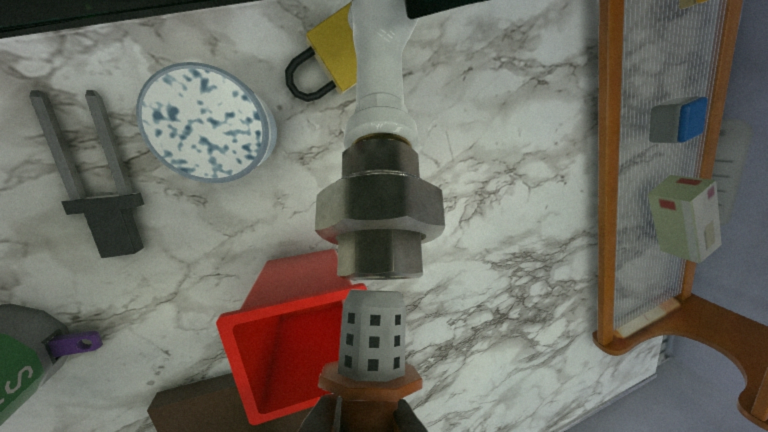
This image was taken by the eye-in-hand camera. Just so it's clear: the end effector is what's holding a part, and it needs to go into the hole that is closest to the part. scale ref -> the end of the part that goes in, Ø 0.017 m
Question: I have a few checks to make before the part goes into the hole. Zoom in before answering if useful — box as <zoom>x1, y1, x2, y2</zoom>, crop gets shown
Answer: <zoom>230, 162, 500, 432</zoom>
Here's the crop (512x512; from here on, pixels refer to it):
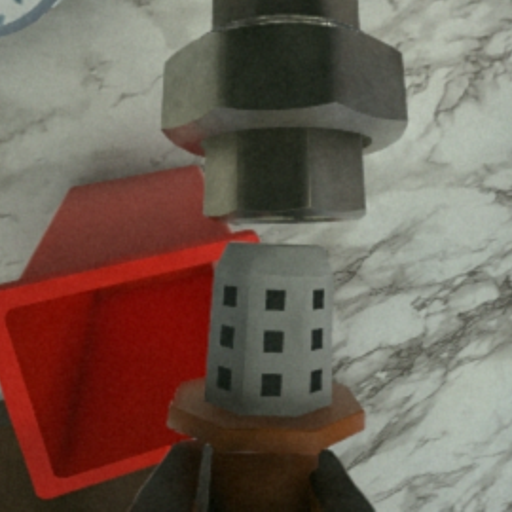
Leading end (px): (274, 243)
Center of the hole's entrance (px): (287, 220)
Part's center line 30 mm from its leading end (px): (262, 474)
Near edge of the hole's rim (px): (288, 217)
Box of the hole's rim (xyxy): [230, 216, 345, 223]
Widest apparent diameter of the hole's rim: 115 px
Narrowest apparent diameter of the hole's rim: 6 px
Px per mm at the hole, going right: 6.0
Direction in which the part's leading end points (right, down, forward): [0.04, -0.96, 0.27]
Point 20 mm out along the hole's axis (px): (290, 352)
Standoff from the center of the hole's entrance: 3.7 mm
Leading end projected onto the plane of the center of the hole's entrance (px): (274, 218)

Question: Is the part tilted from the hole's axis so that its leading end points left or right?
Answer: Right

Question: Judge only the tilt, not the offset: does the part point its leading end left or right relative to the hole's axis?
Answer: Right

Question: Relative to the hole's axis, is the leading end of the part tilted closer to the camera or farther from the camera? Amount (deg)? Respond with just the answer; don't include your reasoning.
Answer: Closer, 1°

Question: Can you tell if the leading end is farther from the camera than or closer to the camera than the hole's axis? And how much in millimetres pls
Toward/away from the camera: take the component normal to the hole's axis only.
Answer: Can't tell exactly from this view: probably between 19.0 mm closer and 7.0 mm farther. A closer look or another angle would help.
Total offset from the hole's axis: 7.1 mm
